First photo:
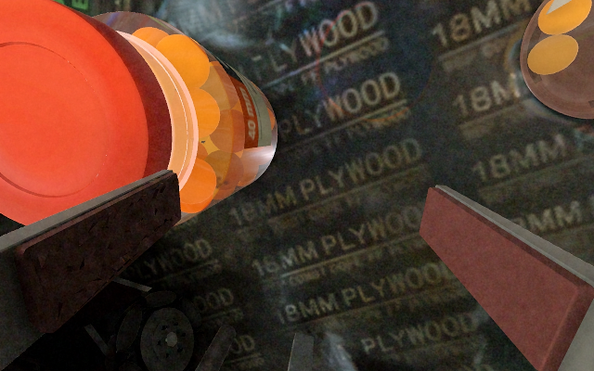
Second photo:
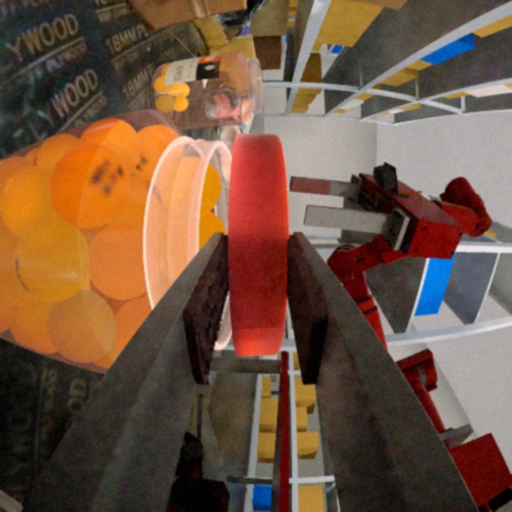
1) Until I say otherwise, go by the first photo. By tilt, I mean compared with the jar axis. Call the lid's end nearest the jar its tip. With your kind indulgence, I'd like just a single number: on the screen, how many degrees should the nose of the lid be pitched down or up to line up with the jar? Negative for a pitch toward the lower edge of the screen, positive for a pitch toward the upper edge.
-2°

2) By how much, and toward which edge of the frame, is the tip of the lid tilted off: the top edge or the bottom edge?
2° toward the top edge

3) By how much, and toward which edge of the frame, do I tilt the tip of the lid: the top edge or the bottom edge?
2° toward the bottom edge

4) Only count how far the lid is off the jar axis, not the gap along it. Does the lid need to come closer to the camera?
Yes.

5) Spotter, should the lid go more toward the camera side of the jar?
Yes

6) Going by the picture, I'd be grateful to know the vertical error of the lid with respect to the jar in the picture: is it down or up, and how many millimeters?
Up, 1.3 mm

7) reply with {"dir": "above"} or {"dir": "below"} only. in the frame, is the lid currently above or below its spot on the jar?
{"dir": "above"}

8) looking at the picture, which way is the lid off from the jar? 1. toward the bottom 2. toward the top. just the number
2

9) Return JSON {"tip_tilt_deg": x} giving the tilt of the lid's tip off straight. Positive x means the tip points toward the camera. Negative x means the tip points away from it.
{"tip_tilt_deg": -4}

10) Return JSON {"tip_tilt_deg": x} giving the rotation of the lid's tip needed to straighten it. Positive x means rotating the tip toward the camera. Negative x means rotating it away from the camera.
{"tip_tilt_deg": 4}

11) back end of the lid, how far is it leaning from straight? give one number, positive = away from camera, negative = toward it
-4°
